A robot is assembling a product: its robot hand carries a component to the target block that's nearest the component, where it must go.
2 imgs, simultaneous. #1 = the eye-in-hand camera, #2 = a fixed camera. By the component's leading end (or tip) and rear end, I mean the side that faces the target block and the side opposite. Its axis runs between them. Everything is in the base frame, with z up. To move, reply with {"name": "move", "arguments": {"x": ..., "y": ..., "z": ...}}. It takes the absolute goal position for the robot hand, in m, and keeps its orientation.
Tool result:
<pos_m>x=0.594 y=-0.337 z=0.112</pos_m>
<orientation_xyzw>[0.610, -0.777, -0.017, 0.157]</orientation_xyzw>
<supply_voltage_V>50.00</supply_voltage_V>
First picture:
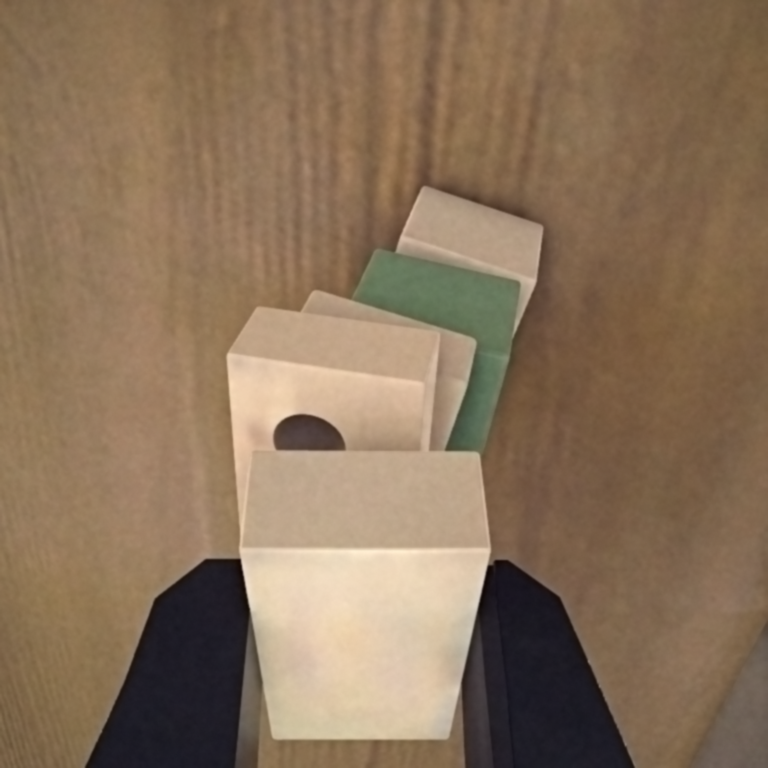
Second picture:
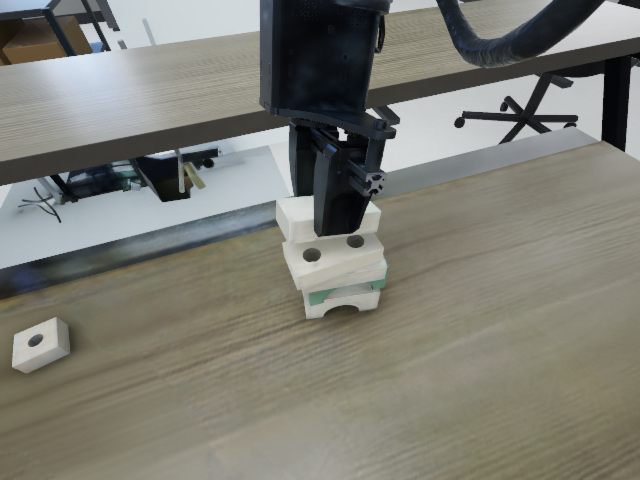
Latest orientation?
[0.610, -0.777, -0.017, 0.157]
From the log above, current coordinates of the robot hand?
x=0.594 y=-0.337 z=0.112
